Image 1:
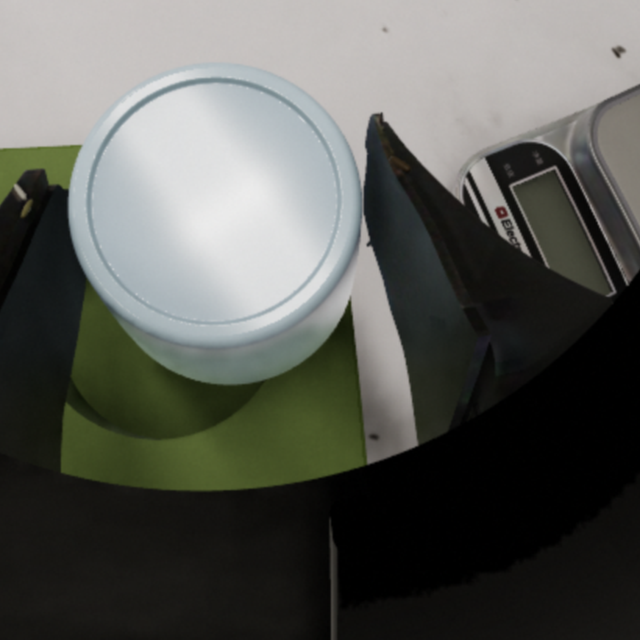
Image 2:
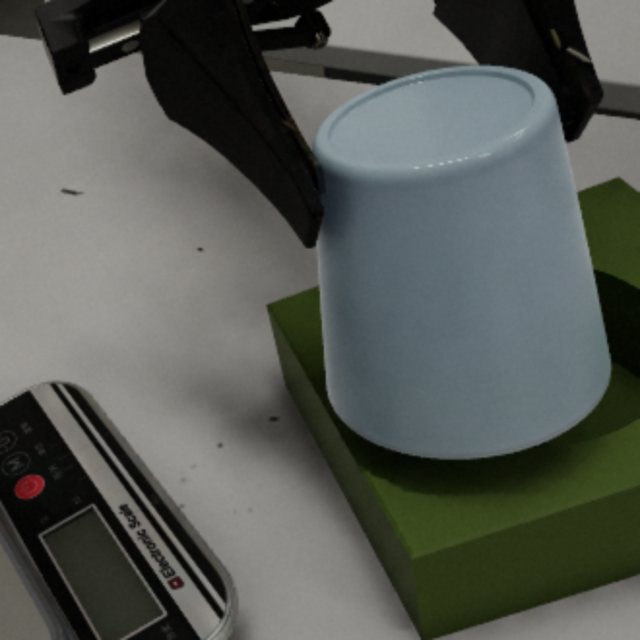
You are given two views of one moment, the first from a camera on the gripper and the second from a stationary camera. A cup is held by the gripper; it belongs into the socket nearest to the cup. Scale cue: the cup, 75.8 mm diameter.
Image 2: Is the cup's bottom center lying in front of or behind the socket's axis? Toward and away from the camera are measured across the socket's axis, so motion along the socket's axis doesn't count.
in front
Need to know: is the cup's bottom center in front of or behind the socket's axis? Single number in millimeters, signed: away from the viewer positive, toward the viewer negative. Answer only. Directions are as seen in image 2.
-21.6
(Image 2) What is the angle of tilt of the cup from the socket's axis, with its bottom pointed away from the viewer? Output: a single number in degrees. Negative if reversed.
-6.4
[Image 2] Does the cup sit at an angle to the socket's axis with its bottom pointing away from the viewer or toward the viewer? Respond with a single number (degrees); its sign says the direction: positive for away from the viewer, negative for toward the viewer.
-6.4
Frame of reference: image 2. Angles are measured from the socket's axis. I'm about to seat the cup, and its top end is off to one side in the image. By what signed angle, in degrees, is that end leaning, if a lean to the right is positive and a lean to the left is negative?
-2.6°
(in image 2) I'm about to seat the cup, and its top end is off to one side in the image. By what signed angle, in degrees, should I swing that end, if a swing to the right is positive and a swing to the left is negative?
2.6°
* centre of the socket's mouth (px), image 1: (154,309)
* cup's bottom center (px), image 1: (229,257)
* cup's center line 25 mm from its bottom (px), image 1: (225,244)
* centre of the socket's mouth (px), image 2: (521,346)
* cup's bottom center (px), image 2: (460,369)
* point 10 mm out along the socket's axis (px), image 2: (520,322)
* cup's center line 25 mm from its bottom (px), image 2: (450,299)
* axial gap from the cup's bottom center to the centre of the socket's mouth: 12.7 mm
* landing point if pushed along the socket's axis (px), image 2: (462,399)
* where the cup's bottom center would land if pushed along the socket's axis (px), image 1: (230,267)
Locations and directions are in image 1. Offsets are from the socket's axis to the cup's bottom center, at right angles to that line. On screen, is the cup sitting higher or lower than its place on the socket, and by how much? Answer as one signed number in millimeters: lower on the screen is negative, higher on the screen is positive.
+13.7 mm
